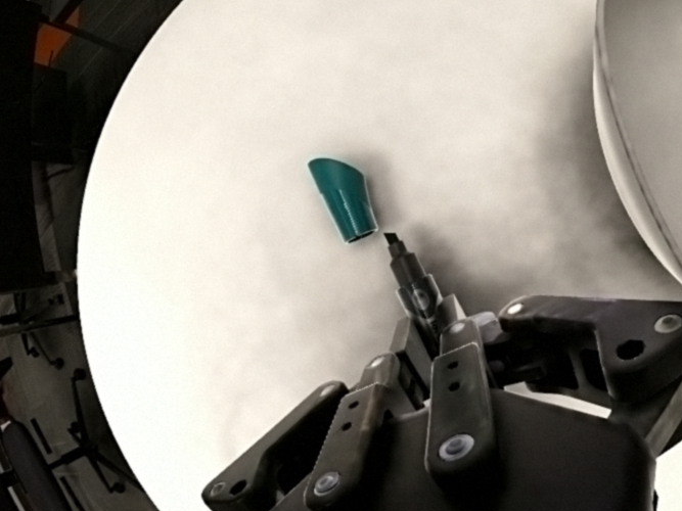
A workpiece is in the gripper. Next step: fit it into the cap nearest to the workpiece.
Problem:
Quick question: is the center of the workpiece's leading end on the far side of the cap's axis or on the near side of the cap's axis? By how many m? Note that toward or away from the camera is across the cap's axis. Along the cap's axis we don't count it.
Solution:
Can't tell exactly from this view: probably between 0.0110 m to the near side and 0.0050 m to the far side. A closer look or another angle would help.

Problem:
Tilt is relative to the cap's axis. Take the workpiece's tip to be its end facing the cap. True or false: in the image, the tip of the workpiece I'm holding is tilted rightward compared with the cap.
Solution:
False

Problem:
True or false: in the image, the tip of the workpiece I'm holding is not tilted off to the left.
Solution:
False

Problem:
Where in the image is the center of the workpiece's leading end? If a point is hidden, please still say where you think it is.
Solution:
(387, 232)

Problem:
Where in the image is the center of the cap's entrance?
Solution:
(361, 236)

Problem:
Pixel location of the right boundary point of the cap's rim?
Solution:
(375, 230)

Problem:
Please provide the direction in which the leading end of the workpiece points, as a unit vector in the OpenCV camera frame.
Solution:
[-0.42, -0.90, 0.08]

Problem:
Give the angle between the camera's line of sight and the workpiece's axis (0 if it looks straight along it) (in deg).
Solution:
78 degrees

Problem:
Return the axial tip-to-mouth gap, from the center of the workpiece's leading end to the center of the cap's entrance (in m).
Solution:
0.0033 m

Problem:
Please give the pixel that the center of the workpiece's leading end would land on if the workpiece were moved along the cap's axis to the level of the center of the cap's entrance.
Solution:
(383, 225)

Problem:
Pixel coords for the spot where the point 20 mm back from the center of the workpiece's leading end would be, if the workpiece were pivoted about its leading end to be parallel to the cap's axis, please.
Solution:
(405, 275)
